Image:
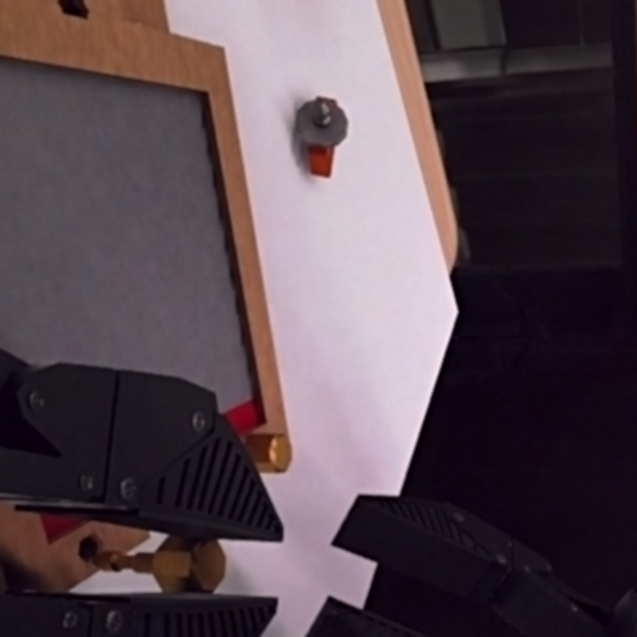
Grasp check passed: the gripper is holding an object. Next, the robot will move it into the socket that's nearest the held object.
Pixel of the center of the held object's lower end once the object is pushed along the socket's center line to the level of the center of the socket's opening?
(74, 559)
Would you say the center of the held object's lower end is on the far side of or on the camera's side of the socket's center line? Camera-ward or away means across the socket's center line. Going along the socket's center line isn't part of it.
camera's side
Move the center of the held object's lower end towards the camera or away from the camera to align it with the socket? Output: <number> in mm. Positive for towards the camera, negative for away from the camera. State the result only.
-5.8
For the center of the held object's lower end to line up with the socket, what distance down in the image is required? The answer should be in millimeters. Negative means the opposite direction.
-3.0
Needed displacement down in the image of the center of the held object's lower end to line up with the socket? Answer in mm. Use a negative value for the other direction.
-3.0
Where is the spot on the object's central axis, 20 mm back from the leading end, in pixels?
(157, 563)
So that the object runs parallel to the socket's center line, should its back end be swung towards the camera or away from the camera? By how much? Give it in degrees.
1° away
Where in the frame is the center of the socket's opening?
(91, 549)
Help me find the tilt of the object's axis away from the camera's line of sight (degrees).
48
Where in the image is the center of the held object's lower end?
(94, 560)
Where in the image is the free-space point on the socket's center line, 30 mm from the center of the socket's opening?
(184, 555)
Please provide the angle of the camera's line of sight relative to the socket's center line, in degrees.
49
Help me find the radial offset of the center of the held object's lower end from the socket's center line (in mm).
6.5
